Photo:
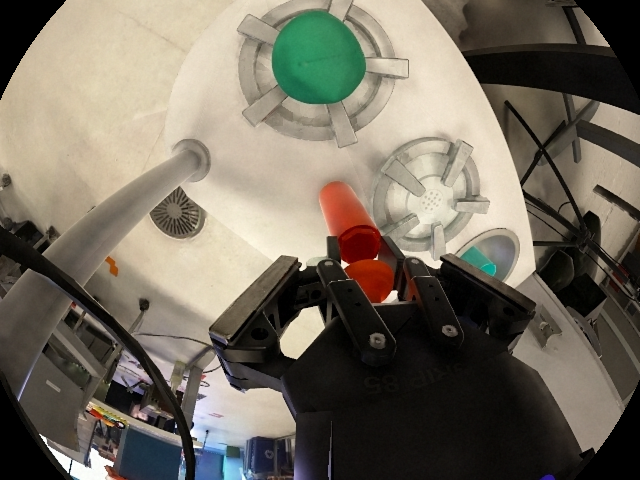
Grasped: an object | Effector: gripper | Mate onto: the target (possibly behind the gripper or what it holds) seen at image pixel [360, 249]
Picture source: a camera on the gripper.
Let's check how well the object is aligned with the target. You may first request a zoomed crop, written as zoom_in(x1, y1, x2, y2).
zoom_in(320, 220, 420, 320)
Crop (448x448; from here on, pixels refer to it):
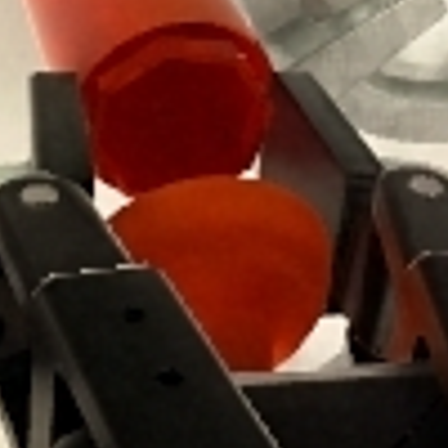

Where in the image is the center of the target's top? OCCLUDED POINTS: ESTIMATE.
[180, 130]

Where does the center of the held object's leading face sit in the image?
[201, 275]

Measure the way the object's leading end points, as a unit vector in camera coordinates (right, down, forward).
[-0.01, -0.56, 0.83]

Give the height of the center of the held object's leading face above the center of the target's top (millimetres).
29 mm

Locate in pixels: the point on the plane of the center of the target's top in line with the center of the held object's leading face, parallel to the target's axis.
[163, 147]

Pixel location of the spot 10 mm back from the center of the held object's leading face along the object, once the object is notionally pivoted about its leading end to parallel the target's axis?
[217, 329]

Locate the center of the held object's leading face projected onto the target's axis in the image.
[222, 256]

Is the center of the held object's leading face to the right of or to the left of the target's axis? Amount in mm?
left, 3 mm

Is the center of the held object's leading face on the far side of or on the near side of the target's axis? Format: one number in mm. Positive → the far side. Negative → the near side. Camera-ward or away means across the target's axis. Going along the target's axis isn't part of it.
2

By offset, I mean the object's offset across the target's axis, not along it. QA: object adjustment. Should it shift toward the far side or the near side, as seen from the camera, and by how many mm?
Near side, 2 mm

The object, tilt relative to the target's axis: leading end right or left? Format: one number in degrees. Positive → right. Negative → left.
3

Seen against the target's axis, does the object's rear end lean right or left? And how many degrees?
left, 3 deg

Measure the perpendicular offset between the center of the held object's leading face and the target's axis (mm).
4 mm
